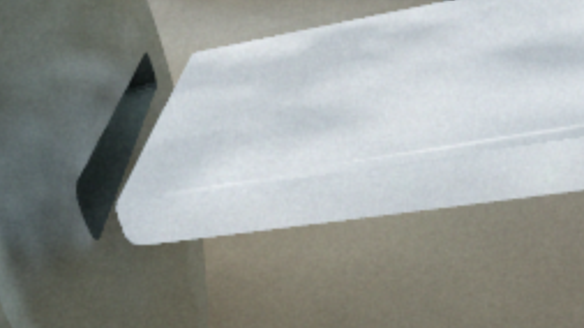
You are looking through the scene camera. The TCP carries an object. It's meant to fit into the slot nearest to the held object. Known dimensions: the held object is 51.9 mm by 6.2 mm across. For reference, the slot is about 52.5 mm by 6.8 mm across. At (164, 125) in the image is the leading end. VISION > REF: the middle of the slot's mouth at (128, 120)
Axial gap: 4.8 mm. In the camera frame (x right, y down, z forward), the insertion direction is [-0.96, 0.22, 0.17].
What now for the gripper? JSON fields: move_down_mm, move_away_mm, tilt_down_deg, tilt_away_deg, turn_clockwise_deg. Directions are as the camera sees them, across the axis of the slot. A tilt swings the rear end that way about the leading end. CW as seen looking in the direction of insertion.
{"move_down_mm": -1.9, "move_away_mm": -0.5, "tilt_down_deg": -3, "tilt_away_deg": 4, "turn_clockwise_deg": 0}
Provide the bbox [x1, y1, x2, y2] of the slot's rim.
[72, 49, 158, 248]
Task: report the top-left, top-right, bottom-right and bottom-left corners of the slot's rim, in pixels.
(146, 49), (158, 84), (95, 248), (72, 190)
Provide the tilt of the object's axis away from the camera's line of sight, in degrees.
74°
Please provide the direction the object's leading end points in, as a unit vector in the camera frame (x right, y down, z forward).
[-0.96, 0.16, 0.23]
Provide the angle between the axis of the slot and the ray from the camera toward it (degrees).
75°
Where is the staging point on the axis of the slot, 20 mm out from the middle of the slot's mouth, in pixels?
(269, 86)
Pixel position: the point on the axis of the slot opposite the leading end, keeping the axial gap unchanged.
(161, 112)
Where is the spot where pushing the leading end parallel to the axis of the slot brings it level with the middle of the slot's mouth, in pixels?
(132, 132)
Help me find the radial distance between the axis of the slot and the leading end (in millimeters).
2 mm
